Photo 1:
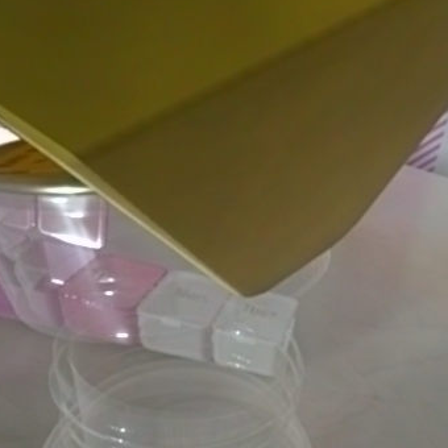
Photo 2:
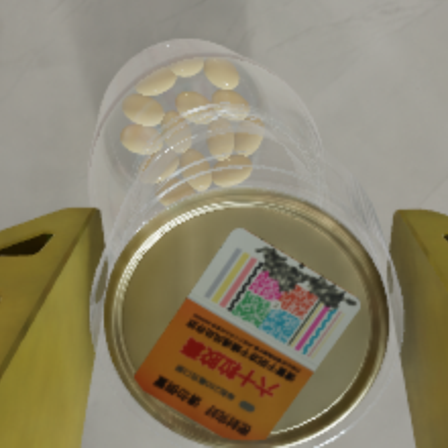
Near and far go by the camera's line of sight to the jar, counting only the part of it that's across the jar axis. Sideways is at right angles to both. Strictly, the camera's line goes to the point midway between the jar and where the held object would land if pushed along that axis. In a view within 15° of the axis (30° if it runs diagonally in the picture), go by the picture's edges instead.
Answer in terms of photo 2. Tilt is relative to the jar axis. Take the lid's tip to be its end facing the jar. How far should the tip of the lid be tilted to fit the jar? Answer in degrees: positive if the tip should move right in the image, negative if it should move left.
-15°
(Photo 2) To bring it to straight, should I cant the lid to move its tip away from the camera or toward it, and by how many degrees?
Tip away from the camera, 5°
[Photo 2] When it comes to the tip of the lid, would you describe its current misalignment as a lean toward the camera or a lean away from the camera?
Toward
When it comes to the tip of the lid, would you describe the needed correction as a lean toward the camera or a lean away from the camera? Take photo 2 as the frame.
Away
